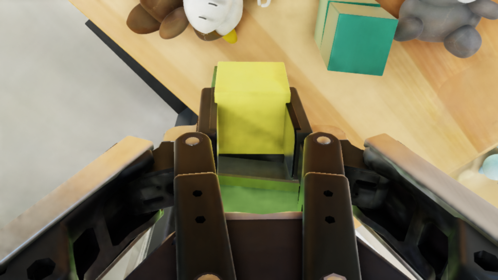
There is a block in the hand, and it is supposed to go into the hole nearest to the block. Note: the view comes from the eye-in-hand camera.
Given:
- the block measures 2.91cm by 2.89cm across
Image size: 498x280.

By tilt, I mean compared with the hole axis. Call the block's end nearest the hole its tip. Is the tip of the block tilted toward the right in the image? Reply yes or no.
yes
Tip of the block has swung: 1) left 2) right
2
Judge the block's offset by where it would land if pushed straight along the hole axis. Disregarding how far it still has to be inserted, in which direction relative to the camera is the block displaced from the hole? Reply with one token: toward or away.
away
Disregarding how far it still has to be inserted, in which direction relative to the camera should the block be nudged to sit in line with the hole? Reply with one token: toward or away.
toward
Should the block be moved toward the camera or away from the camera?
toward the camera
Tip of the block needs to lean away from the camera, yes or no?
No
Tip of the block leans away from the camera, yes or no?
Yes
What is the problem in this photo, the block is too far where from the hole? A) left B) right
A
